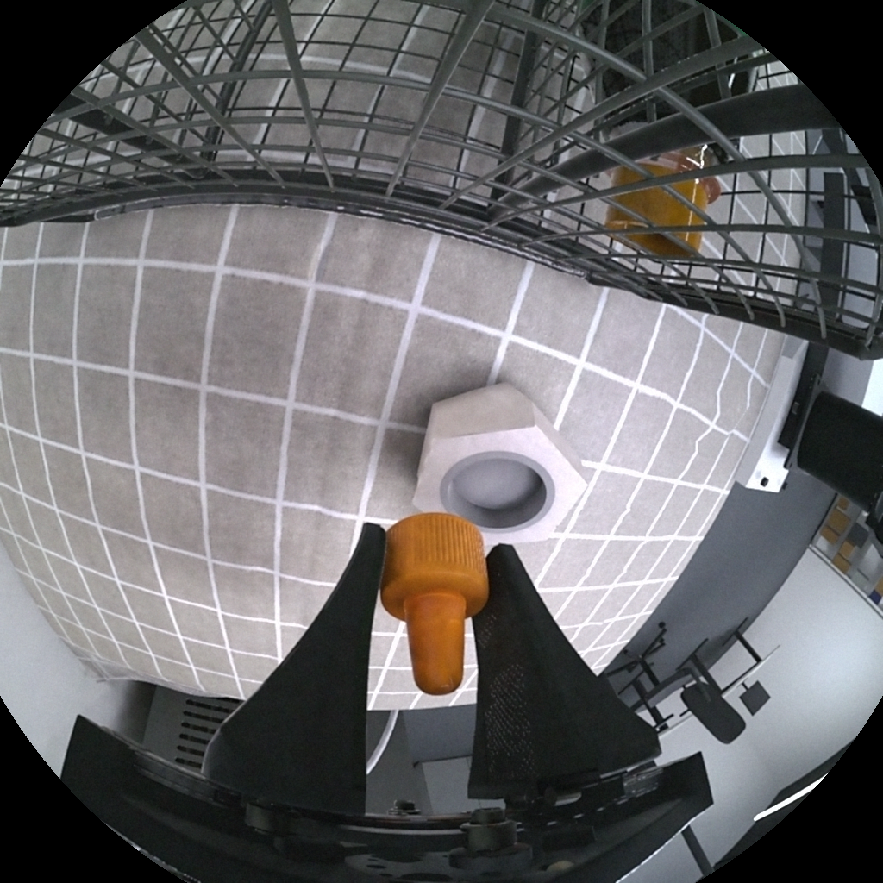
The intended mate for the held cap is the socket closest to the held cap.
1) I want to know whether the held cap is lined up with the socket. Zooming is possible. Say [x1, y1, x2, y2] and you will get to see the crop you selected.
[250, 350, 630, 730]
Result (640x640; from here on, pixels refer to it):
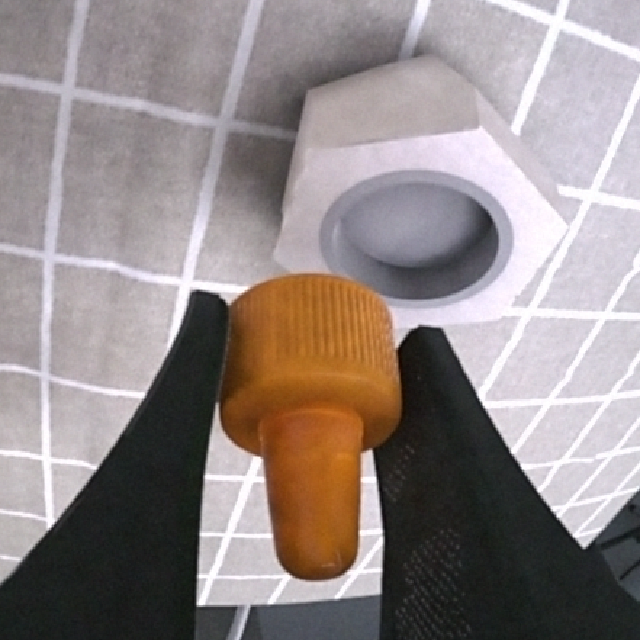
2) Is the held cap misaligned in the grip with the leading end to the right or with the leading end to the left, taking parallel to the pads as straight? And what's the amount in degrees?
Left, 1°
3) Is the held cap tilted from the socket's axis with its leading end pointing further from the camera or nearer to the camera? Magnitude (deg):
Further, 5°
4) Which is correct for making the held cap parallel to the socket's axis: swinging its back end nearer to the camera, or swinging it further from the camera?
Further
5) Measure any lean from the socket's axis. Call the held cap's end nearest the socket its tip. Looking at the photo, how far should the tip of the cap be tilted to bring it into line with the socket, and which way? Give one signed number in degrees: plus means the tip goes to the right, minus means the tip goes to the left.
11°
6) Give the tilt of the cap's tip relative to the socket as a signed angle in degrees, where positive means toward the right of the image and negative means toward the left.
-11°
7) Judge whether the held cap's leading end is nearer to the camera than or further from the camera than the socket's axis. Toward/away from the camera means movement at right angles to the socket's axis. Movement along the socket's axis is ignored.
Nearer
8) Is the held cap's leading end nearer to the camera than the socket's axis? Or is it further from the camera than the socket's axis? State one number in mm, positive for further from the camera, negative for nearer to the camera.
-6.0
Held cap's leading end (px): (306, 333)
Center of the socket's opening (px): (416, 247)
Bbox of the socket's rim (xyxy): [333, 182, 499, 300]
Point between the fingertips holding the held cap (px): (306, 349)
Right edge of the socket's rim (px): (497, 254)
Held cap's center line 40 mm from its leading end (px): (318, 540)
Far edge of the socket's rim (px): (406, 300)
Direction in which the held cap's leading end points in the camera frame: [-0.06, -0.52, 0.85]
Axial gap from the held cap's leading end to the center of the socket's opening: 31.4 mm
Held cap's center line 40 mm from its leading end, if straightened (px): (264, 543)
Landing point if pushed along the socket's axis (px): (328, 218)
